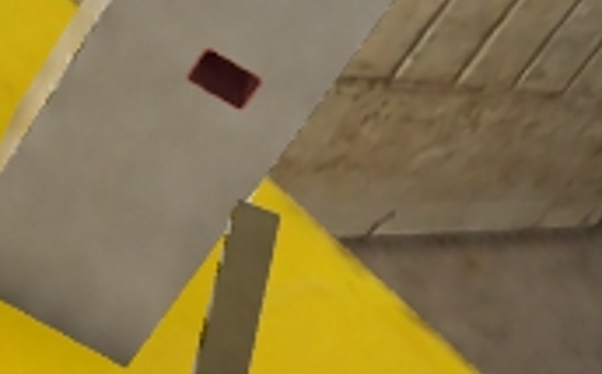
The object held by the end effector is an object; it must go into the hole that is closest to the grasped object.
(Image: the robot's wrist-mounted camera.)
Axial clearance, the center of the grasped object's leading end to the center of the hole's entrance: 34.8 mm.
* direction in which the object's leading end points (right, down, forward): [0.14, -0.54, 0.83]
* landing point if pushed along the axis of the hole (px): (281, 87)
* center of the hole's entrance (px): (224, 79)

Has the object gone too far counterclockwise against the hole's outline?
Yes

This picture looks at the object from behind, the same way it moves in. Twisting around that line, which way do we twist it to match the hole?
Clockwise.

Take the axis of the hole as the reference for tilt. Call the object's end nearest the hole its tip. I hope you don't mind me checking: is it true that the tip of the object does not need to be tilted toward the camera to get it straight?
Yes

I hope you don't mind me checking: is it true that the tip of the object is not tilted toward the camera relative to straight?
No
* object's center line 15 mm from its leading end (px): (239, 286)
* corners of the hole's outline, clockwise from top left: (207, 48), (261, 79), (240, 110), (186, 78)
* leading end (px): (256, 213)

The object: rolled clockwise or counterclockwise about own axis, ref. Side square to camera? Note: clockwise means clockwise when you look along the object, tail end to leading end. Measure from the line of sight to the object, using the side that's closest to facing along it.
clockwise
